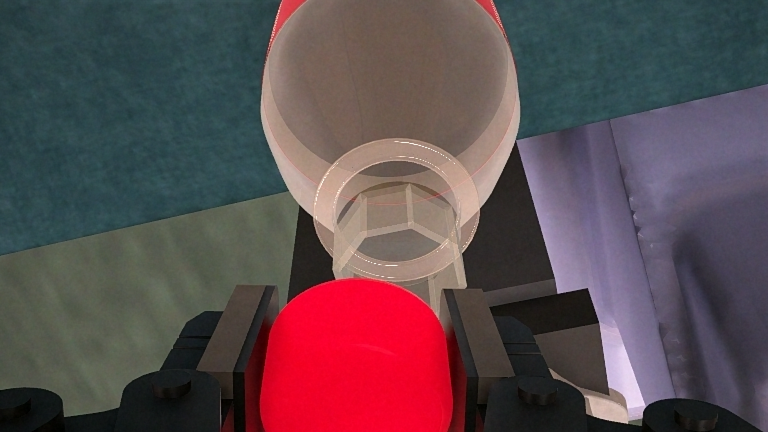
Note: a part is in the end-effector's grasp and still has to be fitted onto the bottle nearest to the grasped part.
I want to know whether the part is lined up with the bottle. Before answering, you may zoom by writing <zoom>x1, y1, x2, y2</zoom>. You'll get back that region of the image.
<zoom>220, 72, 580, 432</zoom>
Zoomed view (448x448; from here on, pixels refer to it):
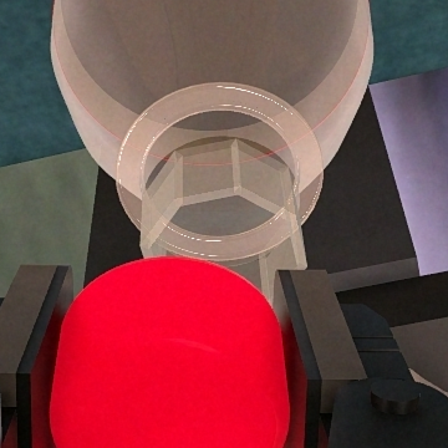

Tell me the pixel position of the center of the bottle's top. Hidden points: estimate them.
[224, 256]

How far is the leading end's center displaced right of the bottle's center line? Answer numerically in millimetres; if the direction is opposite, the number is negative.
-7

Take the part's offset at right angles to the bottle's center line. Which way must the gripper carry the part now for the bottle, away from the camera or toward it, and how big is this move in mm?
Toward the camera, 3 mm.

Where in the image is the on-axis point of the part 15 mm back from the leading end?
[169, 420]

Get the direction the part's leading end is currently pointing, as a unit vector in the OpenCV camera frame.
[-0.01, -0.55, 0.84]

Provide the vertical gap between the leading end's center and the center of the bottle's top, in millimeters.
15 mm

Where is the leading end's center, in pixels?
[171, 339]

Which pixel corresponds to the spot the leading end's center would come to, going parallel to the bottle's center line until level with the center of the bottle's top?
[172, 272]
